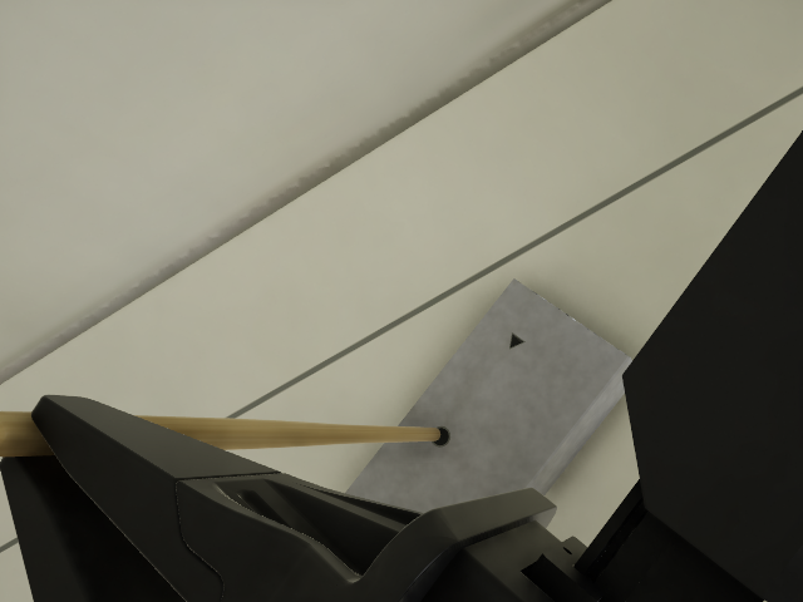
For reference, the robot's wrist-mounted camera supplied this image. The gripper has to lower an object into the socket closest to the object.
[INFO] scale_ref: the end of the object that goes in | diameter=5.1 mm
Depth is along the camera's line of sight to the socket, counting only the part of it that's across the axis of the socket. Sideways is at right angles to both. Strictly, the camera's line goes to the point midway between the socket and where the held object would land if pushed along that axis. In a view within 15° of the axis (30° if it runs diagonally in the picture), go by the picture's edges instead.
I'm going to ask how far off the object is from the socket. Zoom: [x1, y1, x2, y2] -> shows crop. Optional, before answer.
[360, 380, 490, 510]
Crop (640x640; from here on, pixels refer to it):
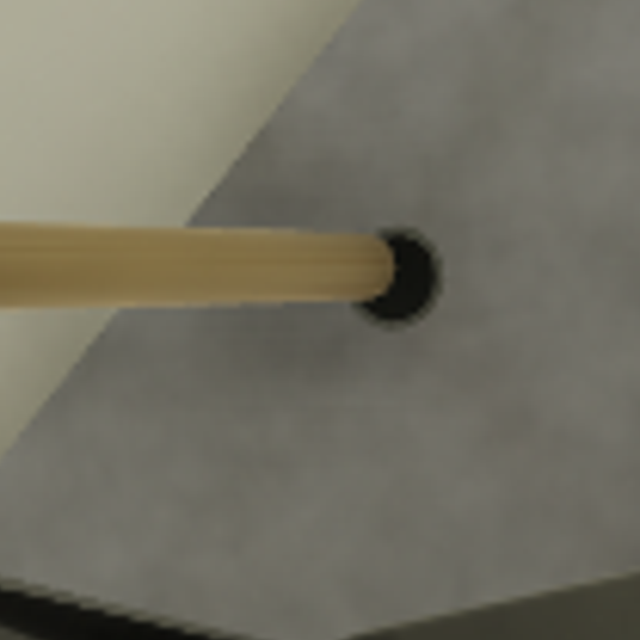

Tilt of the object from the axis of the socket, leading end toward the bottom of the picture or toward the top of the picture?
Up

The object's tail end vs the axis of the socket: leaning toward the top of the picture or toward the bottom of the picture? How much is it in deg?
Down, 9 deg

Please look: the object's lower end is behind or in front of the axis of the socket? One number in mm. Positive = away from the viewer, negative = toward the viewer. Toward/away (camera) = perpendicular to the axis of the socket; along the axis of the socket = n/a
1.6

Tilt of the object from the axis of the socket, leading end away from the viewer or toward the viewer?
Away

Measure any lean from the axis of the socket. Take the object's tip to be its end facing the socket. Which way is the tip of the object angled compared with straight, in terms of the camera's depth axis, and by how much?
Away from the camera, 5°
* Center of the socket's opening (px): (394, 278)
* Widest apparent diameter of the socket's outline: 87 px
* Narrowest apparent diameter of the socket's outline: 80 px
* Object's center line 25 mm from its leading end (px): (249, 266)
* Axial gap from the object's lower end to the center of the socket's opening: 2.1 mm
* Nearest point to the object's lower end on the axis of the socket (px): (385, 273)
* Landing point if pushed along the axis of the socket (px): (376, 271)
